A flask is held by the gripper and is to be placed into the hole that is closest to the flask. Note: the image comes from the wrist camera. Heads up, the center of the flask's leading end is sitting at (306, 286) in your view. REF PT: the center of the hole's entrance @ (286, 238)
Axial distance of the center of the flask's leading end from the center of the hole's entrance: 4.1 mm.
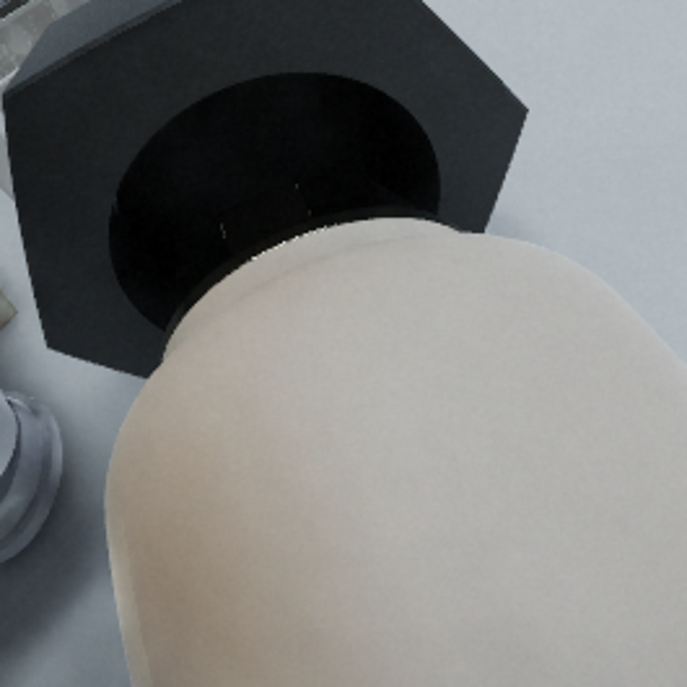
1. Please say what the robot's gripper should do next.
Move the flask 11.8 mm closer to the camera. Then guide it straight in.

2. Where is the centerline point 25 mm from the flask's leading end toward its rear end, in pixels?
(346, 374)

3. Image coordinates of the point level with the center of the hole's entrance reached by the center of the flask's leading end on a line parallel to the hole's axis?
(301, 274)

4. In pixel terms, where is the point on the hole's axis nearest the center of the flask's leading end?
(291, 250)
